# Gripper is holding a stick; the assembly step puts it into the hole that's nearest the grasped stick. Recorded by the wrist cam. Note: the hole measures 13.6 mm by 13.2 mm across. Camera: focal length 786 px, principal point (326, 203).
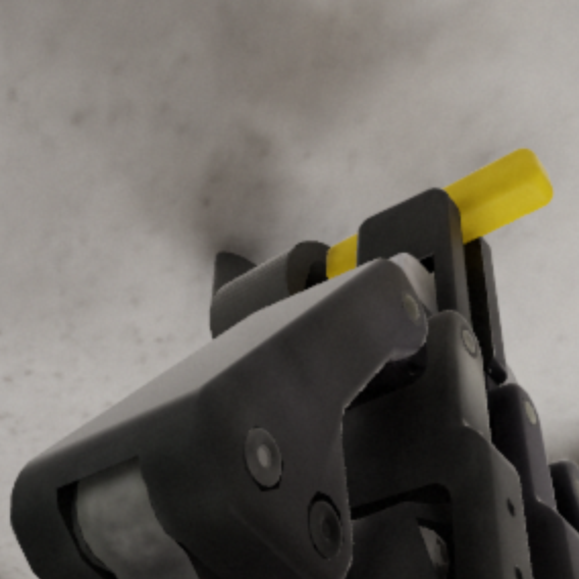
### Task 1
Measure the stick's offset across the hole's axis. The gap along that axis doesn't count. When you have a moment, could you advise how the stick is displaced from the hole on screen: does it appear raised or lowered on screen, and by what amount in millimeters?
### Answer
Raised, 2.6 mm

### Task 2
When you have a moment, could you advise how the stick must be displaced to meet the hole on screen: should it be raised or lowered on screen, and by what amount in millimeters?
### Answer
Lowered, 2.6 mm

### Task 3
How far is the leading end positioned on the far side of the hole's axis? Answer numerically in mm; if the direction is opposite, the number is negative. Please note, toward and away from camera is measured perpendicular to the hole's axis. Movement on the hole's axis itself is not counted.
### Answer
2.5

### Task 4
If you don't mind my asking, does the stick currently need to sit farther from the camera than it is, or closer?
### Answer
closer

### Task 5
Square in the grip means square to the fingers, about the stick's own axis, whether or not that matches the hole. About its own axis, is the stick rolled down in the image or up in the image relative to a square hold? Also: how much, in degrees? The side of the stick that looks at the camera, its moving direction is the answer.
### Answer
3° up

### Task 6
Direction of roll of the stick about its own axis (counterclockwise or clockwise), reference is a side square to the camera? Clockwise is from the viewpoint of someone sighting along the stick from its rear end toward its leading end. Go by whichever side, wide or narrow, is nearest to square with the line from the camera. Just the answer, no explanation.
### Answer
Counterclockwise

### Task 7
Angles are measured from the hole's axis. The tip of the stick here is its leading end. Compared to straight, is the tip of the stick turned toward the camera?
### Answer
Yes

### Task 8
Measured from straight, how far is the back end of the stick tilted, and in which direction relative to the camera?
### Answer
14°, away from the camera
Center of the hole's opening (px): (327, 292)
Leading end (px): (335, 276)
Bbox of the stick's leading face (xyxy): [321, 247, 347, 305]
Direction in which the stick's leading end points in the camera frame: [-0.82, 0.45, 0.36]
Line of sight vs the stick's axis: 67°
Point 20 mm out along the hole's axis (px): (393, 260)
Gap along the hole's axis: 2.0 mm
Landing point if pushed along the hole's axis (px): (328, 279)
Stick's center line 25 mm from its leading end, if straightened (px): (418, 234)
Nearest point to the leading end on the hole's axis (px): (334, 289)
